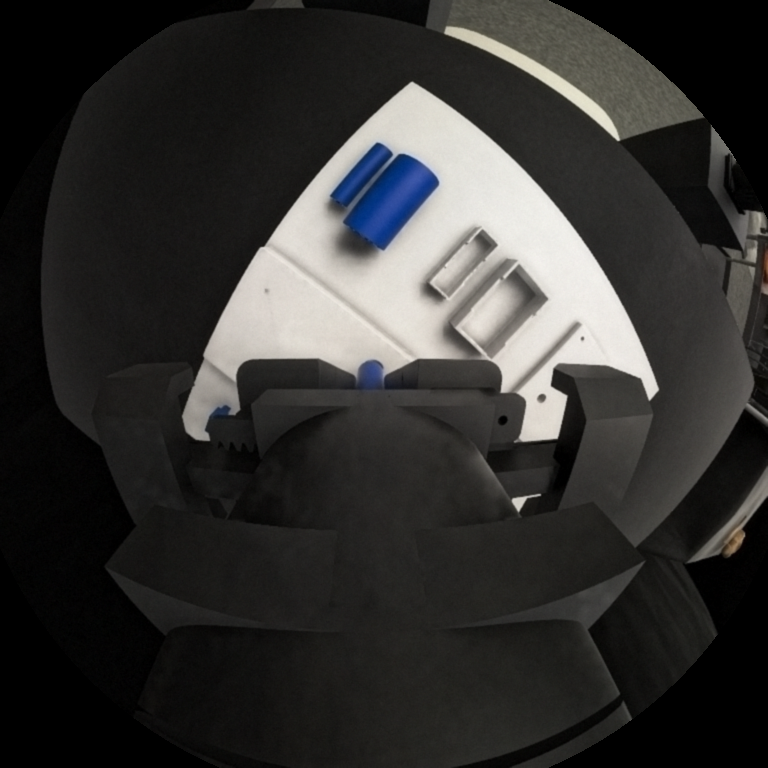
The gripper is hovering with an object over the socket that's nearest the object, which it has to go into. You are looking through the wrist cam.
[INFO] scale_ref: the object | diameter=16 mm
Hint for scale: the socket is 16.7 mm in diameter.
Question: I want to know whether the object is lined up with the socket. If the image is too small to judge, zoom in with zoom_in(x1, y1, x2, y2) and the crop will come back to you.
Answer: zoom_in(310, 310, 410, 410)
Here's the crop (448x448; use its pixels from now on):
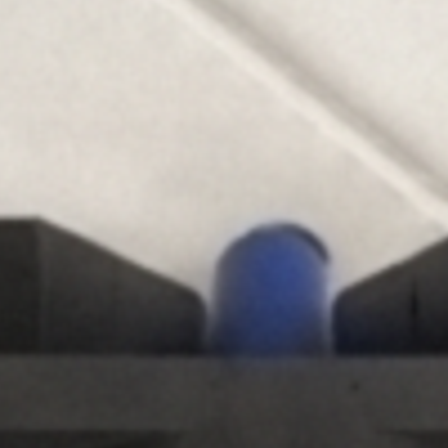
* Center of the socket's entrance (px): (279, 271)
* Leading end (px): (270, 282)
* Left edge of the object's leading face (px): (212, 274)
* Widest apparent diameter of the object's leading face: 116 px
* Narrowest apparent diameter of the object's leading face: 106 px
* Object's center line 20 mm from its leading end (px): (269, 347)
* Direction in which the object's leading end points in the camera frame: [-0.04, -0.43, 0.90]
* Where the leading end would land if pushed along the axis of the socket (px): (283, 207)
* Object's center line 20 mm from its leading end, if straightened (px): (259, 347)

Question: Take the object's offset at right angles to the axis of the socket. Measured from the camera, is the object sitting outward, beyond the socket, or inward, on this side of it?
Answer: Inward

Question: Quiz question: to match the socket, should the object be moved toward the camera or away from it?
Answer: Away from it

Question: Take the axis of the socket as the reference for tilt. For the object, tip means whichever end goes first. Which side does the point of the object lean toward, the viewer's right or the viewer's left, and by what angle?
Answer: The viewer's left, 3°

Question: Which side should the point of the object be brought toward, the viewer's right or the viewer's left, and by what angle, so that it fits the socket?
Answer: The viewer's right, 3°
